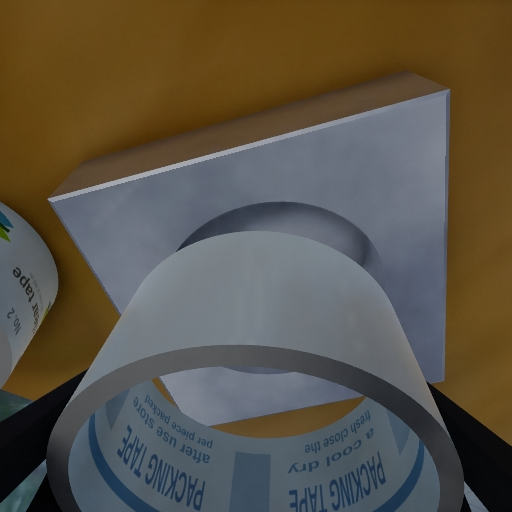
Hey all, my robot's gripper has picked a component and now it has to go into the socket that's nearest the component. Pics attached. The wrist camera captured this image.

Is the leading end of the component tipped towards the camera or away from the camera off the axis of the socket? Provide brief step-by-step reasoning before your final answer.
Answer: If it were straight, the component would be seen about 48° from end-on
It's seen about 42° from end-on
Its tail end leans 48 - 42 = 6° towards the camera, so its leading end points away from the camera
Final answer: Away

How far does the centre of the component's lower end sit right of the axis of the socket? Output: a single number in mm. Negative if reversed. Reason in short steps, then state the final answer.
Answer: Leading end at [260, 356], socket at [274, 301]
Gap along the axis ≈ 36.6 mm
Pushed straight in, it lands at [255, 283]
Its miss has a component of 17.4 px left
Scale that way ≈ 2.52 px/mm
Offset = 17.4 / 2.52 = 6.9 mm
Final answer: -6.9

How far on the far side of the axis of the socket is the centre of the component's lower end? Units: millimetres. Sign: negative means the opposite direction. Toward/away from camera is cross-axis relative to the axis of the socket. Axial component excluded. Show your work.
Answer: Leading end at [260, 356], socket at [274, 301]
Gap along the axis ≈ 36.6 mm
Pushed straight in, it lands at [255, 283]
Its miss has a component of 19.3 px towards the camera
Scale that way ≈ 1.96 px/mm
Offset = 19.3 / 1.96 = 9.8 mm
Final answer: -9.8
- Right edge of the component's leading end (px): [400, 351]
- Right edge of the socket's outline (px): [384, 291]
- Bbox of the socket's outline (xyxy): [163, 201, 384, 374]
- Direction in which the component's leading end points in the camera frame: [0.06, -0.46, 0.89]
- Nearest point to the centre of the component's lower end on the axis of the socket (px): [283, 374]
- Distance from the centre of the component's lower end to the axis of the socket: 12.0 mm
